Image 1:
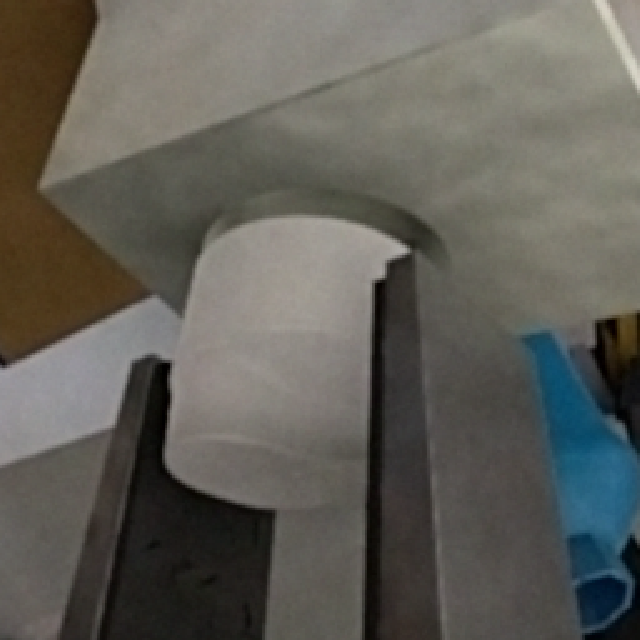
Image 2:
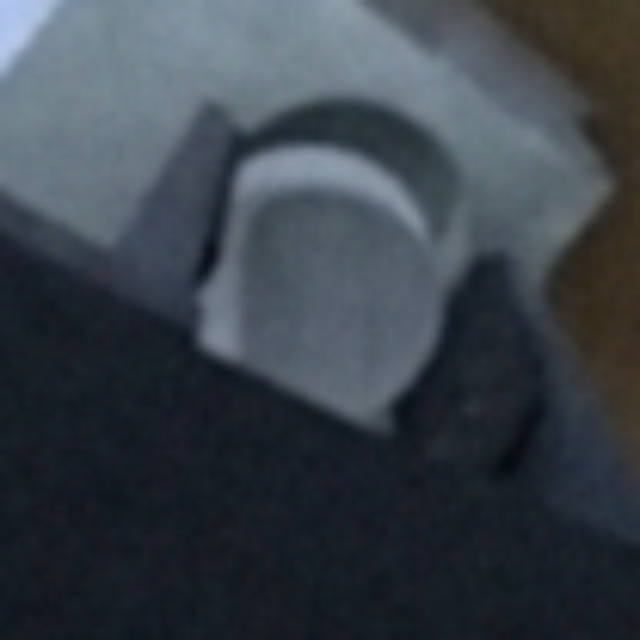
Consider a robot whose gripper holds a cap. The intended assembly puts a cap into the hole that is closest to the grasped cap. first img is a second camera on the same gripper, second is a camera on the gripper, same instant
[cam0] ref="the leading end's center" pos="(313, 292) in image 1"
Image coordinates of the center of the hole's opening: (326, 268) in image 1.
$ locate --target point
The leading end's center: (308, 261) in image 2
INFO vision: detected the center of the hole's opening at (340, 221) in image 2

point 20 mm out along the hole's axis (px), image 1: (315, 400)
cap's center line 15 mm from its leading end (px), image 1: (304, 397)
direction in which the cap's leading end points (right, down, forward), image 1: [0.12, -0.69, 0.71]
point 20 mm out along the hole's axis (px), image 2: (344, 275)
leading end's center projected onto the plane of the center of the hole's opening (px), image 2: (308, 242)
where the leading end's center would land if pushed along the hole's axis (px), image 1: (317, 246)
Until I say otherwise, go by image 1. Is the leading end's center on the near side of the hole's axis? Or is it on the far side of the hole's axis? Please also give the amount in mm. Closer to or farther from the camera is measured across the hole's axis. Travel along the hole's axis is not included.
near side, 5.1 mm
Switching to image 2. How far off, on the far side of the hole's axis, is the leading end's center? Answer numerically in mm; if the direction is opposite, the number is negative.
2.9
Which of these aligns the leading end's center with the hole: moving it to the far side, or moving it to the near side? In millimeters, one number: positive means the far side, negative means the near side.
-2.9
